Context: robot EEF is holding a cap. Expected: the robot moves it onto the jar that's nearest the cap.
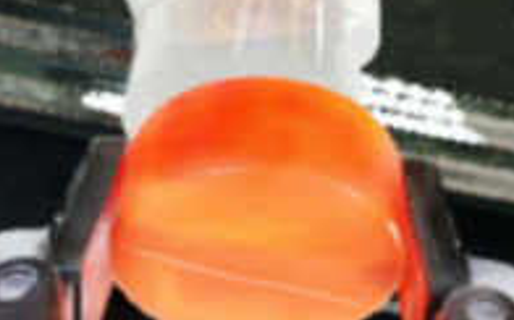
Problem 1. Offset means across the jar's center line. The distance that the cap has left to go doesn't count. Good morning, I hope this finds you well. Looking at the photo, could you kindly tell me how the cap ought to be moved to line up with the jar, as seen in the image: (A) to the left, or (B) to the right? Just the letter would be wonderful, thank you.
A
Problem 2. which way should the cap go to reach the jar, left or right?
left
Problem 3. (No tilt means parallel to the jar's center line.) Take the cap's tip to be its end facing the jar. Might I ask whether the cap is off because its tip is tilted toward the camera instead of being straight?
No
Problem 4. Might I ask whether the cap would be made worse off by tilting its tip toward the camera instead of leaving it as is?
No
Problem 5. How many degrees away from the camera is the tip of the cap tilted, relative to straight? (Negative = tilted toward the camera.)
9.9°
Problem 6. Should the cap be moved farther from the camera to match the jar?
No
